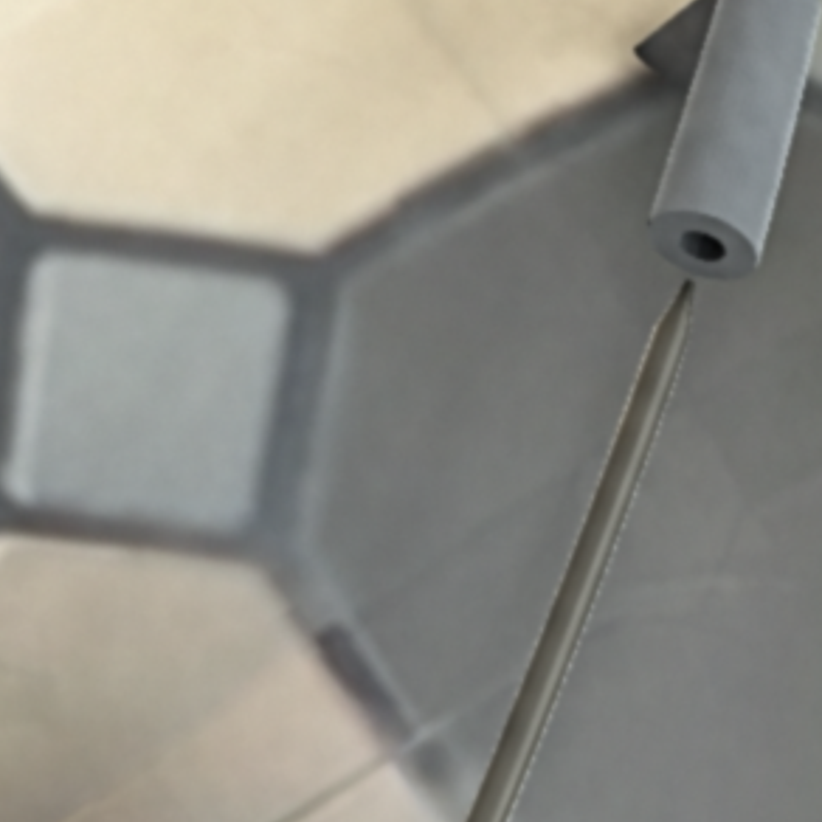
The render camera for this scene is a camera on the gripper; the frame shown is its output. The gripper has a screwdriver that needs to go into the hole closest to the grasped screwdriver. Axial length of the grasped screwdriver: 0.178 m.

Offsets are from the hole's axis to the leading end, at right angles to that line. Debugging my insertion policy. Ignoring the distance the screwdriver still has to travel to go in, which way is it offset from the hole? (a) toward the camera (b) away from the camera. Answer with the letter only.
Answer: b

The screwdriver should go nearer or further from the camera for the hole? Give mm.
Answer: Nearer, 5.2 mm.

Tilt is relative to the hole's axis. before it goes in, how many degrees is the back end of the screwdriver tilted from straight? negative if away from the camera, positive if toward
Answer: -1.5°

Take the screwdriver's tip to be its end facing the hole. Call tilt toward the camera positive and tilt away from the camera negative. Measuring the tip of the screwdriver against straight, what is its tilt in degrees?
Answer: +1.5°

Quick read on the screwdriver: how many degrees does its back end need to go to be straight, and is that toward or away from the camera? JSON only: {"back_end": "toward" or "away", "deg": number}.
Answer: {"back_end": "toward", "deg": 1.5}
